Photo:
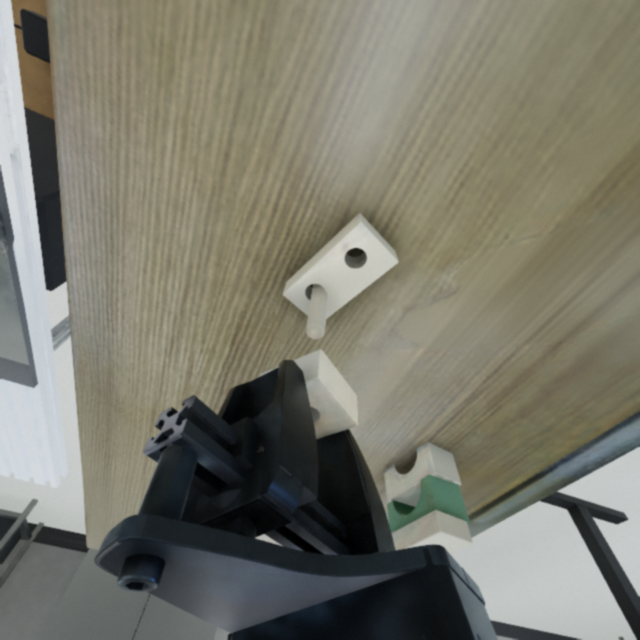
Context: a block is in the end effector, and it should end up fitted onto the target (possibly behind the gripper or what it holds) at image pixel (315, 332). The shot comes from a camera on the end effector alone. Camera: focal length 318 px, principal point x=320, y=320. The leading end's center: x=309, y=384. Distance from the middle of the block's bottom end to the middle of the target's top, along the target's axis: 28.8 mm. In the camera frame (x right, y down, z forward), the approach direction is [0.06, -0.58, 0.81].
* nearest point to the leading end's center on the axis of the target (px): x=310, y=376
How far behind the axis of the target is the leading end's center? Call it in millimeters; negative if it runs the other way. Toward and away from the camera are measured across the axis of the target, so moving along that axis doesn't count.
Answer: 5
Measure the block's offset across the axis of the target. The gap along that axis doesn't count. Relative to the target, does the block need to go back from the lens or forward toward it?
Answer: Forward toward the lens, 5 mm.
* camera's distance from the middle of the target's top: 15.1 cm
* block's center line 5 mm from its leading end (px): x=308, y=394
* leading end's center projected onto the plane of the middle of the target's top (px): x=314, y=340
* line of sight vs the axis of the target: 38°
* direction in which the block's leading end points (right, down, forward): [0.06, -0.58, 0.81]
